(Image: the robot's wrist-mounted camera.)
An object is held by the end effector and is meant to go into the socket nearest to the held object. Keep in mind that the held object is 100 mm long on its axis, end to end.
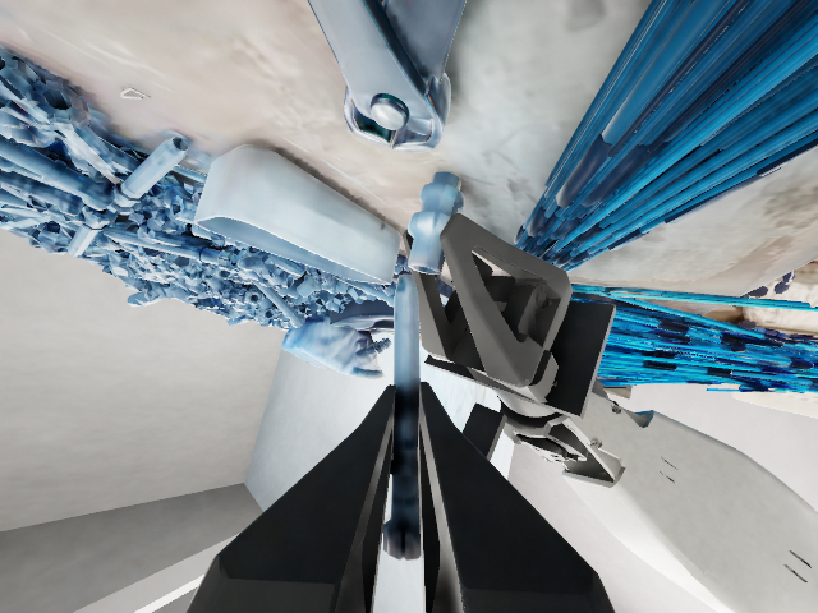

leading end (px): (406, 276)
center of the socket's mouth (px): (424, 269)
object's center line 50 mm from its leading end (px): (407, 396)
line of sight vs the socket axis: 77.7°
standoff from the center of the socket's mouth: 5.0 mm
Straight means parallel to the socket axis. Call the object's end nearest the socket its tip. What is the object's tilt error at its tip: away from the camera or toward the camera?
The tip is off by 12.0° away from the camera.
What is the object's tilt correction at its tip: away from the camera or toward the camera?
The tip needs 12.0° toward the camera.
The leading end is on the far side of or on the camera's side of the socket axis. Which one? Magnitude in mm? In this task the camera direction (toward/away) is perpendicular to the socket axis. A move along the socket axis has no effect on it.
Can't tell exactly from this view: somewhere between 6.0 mm to the camera's side and 5.0 mm to the far side. A closer look or another angle would help.
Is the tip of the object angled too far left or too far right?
Too far left
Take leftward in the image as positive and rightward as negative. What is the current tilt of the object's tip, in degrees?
13.5°
